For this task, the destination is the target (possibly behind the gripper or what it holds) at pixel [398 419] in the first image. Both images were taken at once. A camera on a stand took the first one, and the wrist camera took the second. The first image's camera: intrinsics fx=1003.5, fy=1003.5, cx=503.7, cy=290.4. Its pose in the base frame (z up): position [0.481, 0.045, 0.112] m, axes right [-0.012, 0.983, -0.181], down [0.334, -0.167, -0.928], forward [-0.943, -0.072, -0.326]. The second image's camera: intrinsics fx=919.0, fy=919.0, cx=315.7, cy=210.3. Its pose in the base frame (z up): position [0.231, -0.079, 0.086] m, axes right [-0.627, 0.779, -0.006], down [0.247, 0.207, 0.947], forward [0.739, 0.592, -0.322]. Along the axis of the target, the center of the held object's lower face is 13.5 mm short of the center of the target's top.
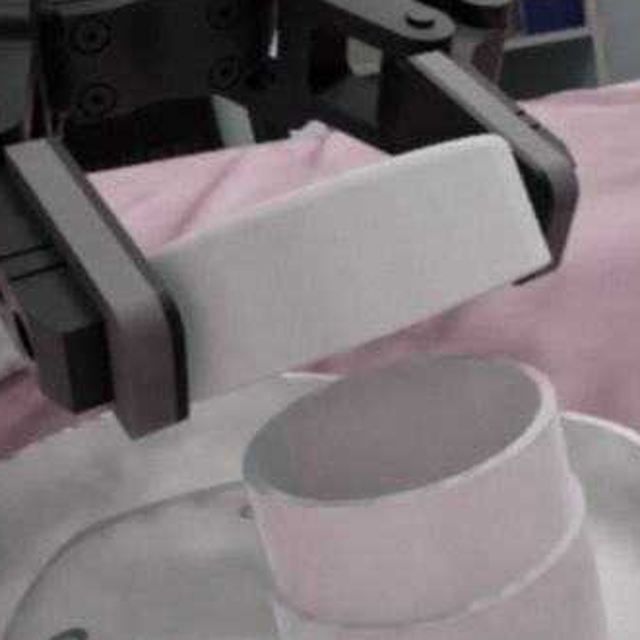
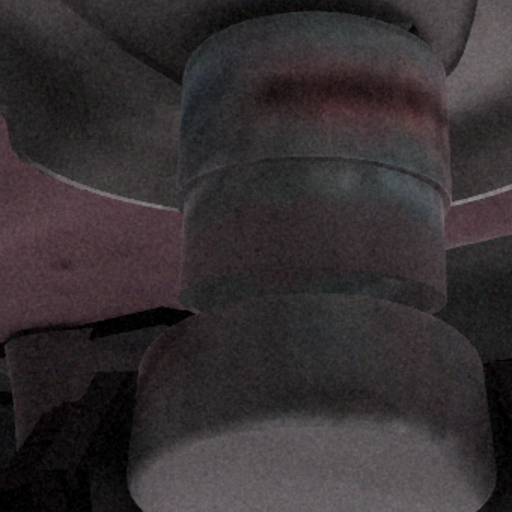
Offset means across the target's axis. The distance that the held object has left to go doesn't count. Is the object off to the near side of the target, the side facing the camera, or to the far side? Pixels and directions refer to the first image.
far
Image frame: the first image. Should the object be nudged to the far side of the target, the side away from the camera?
No
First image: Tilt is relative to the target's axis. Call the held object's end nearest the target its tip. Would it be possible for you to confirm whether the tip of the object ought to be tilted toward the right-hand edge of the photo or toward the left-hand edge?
It ought to be tilted toward the left-hand edge.
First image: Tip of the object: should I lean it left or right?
Left.
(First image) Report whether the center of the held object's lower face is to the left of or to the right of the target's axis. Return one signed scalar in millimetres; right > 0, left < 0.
-1
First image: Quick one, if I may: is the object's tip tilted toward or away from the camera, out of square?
Toward
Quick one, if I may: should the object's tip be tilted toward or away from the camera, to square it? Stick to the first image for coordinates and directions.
Away
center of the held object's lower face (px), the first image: (367, 331)
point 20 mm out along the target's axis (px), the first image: (367, 290)
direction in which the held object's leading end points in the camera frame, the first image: [0.35, 0.93, 0.06]
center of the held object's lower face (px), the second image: (311, 382)
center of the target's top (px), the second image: (312, 304)
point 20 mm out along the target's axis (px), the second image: (311, 424)
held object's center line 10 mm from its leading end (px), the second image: (311, 440)
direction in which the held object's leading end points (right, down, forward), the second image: [-0.01, -0.80, 0.60]
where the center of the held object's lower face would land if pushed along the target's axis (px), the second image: (311, 301)
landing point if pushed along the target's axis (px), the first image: (388, 415)
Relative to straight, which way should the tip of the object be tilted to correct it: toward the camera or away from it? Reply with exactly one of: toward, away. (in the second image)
toward
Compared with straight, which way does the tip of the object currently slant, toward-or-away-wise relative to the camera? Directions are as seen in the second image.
Away from the camera
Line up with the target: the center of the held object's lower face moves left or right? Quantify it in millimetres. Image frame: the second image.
0 mm
